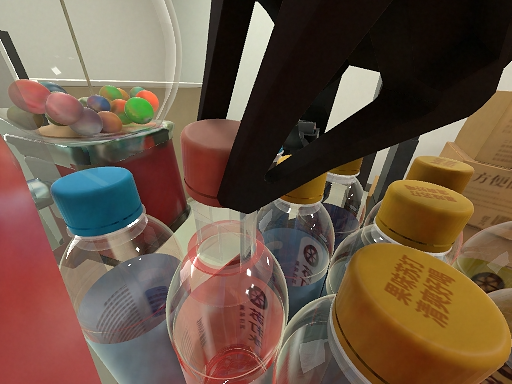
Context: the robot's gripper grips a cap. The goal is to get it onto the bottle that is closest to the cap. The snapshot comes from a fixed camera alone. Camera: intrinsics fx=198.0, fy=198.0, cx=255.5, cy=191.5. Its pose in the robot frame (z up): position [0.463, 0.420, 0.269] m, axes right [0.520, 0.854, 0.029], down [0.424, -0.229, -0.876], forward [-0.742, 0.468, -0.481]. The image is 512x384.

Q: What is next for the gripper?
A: Tilt the cap's tail end 3.9° left and 9.3° to the far side, pivoting on its lower end. Move the cap 7 mm to the near side. Then push it straight on.
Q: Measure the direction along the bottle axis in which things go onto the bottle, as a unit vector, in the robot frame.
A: [0.00, 0.00, -1.00]
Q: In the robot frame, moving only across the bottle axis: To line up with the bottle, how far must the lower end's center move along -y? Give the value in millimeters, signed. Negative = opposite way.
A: +3
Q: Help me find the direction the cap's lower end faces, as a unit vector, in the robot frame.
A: [-0.17, 0.00, -0.98]
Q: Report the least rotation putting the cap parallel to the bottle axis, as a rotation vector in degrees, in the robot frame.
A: [0, -10, 0]
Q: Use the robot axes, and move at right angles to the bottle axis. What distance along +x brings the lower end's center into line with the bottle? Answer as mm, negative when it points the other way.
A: +7
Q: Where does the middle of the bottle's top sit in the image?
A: [224, 206]
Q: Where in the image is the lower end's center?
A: [224, 182]
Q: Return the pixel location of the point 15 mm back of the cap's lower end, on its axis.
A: [225, 147]
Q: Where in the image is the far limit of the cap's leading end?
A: [223, 163]
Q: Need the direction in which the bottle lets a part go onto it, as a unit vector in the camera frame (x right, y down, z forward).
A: [-0.03, 0.88, 0.48]
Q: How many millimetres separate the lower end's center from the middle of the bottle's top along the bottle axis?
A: 6 mm
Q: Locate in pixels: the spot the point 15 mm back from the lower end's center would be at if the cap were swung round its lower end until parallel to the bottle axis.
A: [222, 144]
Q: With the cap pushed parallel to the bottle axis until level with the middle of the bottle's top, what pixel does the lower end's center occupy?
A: [225, 196]
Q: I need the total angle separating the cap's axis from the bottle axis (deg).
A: 10.0
